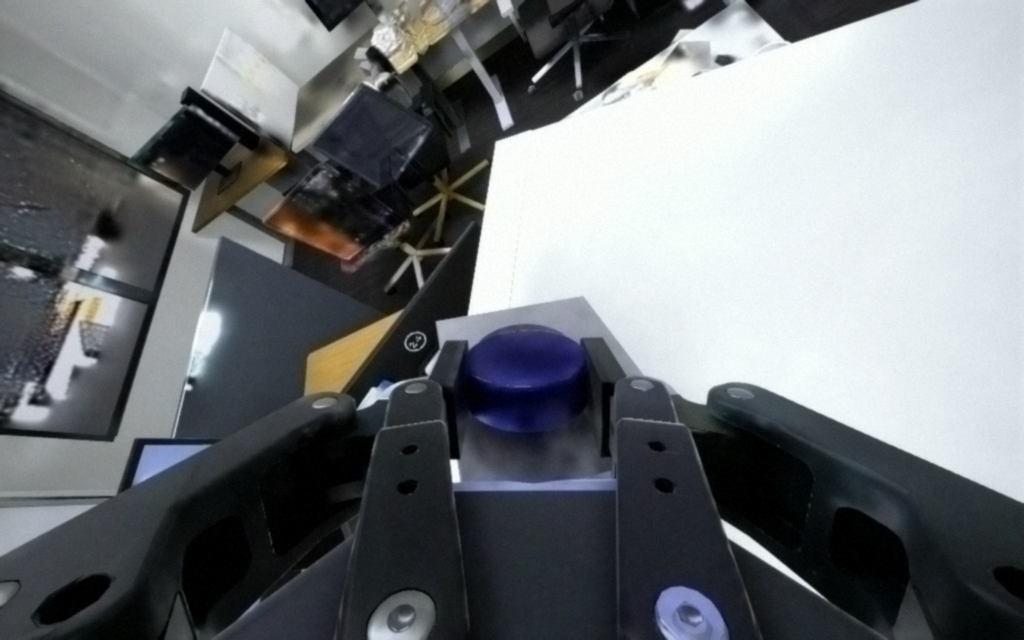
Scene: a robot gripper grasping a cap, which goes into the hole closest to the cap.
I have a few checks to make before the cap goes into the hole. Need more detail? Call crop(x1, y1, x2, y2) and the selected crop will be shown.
crop(330, 280, 690, 640)
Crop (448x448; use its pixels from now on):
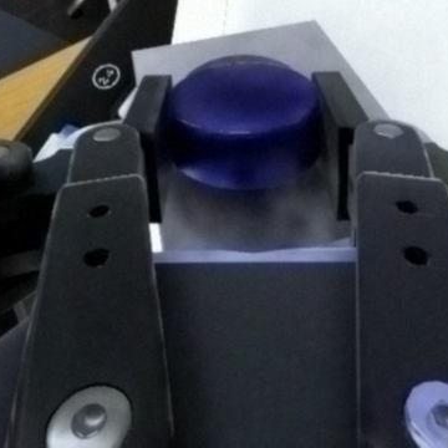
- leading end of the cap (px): (244, 143)
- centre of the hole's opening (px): (242, 91)
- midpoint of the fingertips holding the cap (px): (242, 106)
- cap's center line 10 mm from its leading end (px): (243, 111)
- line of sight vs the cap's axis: 55°
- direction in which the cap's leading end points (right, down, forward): [0.04, 0.92, 0.40]
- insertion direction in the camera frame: [0.04, 0.81, 0.58]
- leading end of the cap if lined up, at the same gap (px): (241, 77)
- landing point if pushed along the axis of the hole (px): (244, 158)
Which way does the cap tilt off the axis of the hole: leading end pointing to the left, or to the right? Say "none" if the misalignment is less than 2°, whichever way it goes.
none
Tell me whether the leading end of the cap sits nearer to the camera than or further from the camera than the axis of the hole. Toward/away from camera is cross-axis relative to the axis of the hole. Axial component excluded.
nearer
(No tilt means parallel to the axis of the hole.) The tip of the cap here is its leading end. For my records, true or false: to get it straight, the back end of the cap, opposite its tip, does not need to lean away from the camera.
True
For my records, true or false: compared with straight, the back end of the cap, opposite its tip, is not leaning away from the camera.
False
